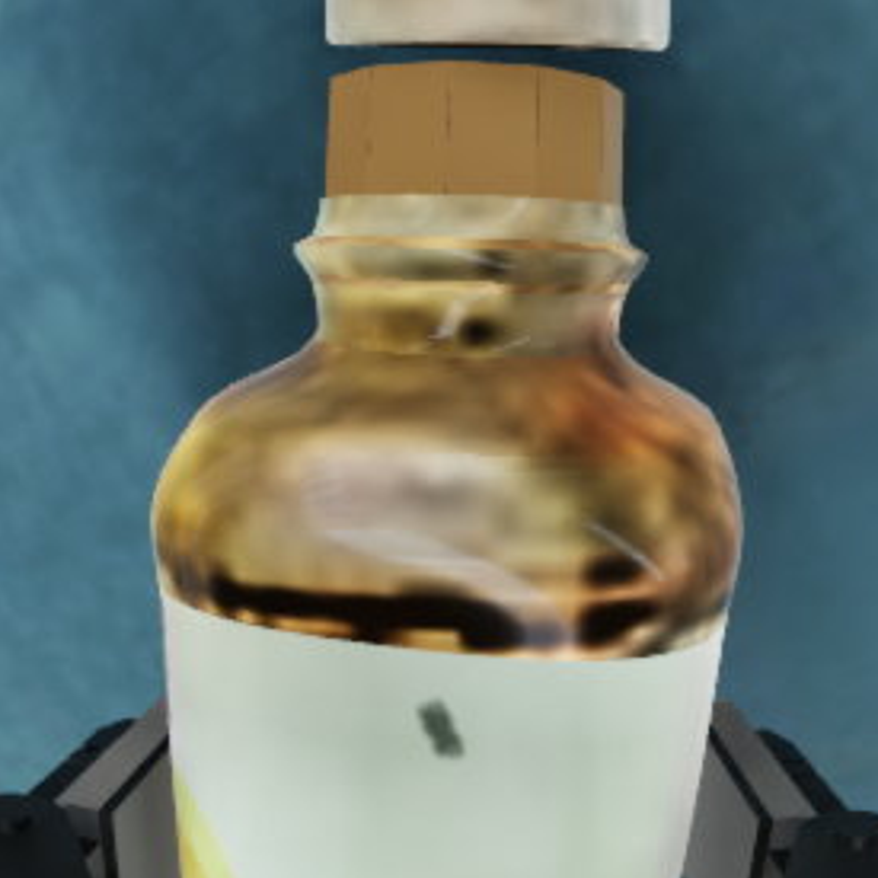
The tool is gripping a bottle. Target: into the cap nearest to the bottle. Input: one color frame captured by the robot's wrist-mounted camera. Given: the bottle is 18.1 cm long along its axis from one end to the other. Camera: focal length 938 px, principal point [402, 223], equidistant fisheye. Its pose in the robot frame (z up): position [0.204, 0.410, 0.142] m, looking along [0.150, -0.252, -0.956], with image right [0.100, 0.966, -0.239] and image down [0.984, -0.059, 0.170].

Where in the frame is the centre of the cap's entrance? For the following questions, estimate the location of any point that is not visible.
[496, 46]
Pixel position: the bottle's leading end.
[475, 89]
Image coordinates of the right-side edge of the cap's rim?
[649, 50]
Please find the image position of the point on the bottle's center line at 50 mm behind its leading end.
[461, 508]
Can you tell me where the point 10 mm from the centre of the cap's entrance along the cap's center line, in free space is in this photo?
[495, 129]
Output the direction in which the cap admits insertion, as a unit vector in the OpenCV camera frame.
[0.01, -0.98, -0.17]
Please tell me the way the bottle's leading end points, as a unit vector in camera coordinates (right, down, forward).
[0.03, -1.00, 0.03]
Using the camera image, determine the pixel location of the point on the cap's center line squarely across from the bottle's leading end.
[496, 89]
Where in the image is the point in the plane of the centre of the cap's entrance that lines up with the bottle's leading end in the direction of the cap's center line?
[475, 45]
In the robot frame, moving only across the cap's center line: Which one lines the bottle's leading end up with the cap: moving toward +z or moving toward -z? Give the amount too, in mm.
Hard to tell from this view: somewhere between 4.0 mm -z and 8.0 mm +z. A closer look or another angle would help.
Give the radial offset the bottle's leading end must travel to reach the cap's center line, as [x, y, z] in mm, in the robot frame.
[0.3, 2.4, -1.0]
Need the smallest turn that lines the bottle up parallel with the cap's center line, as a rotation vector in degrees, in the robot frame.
[1, 12, -1]
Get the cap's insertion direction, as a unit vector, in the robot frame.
[-0.99, 0.11, 0.00]
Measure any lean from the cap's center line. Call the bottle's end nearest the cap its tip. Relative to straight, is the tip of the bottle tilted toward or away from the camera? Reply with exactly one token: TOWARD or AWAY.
AWAY
